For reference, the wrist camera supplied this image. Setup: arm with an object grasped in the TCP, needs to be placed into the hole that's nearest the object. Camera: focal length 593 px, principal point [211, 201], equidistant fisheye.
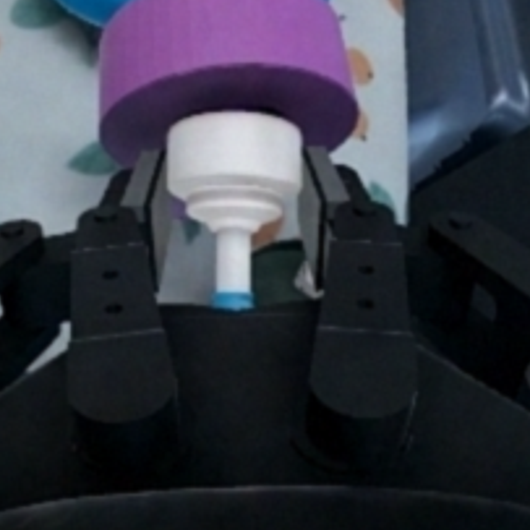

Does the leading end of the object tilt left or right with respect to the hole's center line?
Right
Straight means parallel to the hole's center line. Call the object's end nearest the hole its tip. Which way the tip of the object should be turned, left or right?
It should be turned to the left.
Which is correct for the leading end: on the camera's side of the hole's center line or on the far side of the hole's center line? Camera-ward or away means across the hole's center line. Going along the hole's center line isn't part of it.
Camera's side
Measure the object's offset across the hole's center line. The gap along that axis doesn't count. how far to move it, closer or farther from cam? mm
farther, 9.3 mm
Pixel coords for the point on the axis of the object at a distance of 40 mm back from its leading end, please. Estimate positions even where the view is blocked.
[233, 287]
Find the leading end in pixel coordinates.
[234, 135]
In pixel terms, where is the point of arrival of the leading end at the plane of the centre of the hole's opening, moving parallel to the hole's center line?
[233, 121]
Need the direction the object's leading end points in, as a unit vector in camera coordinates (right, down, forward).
[0.02, -0.97, 0.23]
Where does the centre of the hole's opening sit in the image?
[230, 136]
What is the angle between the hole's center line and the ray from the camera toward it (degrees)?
64 deg
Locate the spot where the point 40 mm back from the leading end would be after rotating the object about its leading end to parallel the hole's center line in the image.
[249, 283]
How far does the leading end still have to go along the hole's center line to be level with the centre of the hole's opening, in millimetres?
4.3 mm
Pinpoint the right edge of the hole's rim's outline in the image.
[296, 130]
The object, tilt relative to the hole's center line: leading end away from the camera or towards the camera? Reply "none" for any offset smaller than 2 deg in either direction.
Towards
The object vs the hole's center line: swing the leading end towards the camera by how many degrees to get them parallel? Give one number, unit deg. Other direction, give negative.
-6
